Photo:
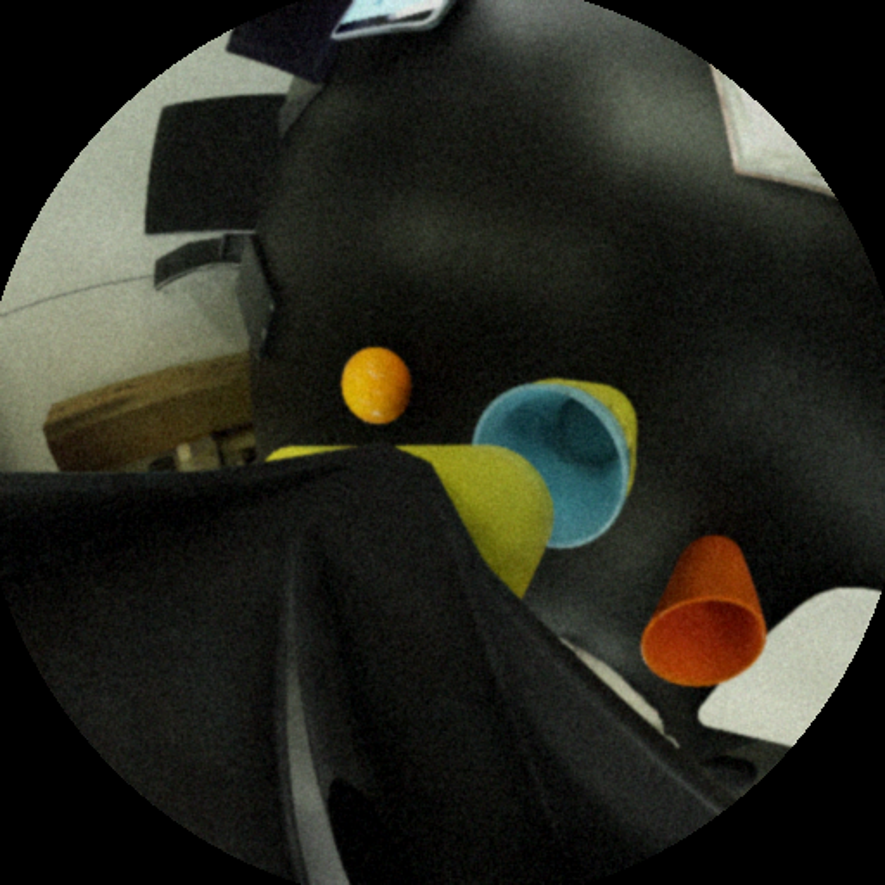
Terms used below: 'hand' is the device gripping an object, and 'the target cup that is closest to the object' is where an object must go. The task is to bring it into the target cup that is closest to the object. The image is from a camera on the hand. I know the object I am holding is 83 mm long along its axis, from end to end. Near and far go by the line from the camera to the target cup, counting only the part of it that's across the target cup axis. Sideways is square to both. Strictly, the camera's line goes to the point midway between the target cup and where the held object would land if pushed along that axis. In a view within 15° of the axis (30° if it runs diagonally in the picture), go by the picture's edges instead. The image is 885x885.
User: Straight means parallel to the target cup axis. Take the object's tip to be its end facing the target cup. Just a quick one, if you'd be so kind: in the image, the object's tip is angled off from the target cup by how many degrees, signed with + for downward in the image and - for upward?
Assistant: +2.2°

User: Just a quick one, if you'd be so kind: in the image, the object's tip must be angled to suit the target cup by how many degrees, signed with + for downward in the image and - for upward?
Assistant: -2.2°

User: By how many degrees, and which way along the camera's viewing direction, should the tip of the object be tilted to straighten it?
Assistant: 9.5° toward the camera

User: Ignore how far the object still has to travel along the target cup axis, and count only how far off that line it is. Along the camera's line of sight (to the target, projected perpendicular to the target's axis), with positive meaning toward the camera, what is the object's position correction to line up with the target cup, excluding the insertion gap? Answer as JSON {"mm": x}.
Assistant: {"mm": 16}

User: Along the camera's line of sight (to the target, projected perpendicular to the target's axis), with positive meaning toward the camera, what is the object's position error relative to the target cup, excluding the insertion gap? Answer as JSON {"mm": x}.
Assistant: {"mm": -16}
